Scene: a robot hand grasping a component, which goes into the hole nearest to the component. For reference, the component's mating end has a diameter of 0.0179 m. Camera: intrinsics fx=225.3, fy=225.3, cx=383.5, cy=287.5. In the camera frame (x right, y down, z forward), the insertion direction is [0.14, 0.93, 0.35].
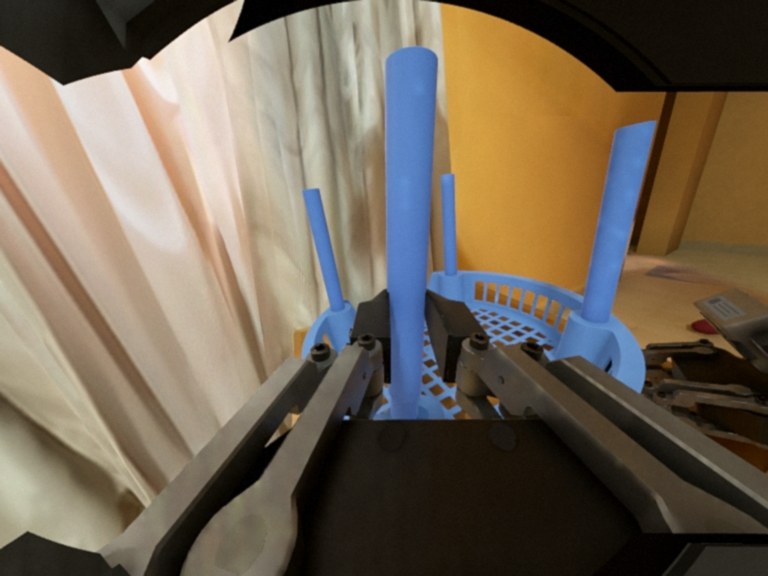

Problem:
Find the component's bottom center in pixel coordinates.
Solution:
(404, 413)
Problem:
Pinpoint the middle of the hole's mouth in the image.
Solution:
(415, 416)
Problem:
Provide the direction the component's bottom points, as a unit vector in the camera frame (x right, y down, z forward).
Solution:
[0.01, 0.94, 0.33]
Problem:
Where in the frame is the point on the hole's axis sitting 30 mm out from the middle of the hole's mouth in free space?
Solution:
(411, 381)
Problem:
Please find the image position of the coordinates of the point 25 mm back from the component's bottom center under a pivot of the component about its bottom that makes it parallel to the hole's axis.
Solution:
(399, 384)
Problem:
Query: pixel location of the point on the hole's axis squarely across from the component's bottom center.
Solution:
(414, 413)
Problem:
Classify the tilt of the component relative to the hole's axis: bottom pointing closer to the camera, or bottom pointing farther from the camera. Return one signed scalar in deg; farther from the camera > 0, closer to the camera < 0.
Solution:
-1
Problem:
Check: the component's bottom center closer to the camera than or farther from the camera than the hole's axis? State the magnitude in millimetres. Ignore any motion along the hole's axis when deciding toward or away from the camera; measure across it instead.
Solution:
0.7 mm farther
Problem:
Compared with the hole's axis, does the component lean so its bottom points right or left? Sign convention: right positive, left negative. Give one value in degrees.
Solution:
-7
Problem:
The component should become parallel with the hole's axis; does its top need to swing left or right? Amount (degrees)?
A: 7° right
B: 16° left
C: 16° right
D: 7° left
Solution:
D
